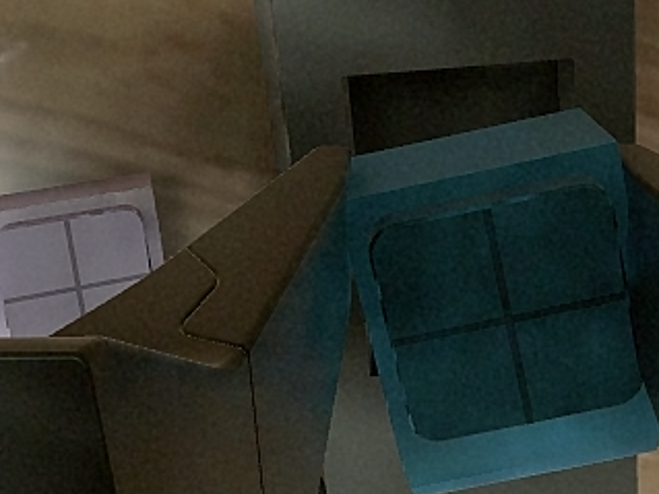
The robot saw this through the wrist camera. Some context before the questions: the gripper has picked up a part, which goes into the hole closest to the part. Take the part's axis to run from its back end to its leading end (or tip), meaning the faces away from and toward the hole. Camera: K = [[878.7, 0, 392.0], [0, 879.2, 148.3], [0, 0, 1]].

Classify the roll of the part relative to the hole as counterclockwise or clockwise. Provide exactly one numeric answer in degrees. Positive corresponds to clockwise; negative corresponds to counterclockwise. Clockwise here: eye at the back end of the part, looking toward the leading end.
-8
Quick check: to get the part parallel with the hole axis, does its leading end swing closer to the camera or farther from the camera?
closer
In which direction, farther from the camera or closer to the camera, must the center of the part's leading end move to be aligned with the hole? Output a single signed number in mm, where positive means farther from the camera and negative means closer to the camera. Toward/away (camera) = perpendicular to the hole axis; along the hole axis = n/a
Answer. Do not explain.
-3.0
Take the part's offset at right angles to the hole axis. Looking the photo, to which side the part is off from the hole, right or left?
Right
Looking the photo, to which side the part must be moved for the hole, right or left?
Left
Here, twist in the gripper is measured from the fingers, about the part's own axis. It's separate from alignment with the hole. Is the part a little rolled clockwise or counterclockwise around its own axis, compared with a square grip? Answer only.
counterclockwise
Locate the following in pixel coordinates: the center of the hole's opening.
(466, 225)
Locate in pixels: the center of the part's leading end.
(496, 298)
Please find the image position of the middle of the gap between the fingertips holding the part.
(457, 185)
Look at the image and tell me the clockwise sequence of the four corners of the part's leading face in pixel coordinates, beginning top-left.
(343, 158), (580, 107), (636, 427), (419, 470)
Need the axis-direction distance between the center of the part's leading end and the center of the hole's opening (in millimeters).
21.5 mm
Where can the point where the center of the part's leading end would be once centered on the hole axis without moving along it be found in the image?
(479, 281)
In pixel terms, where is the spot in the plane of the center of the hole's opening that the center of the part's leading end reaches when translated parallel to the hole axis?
(481, 240)
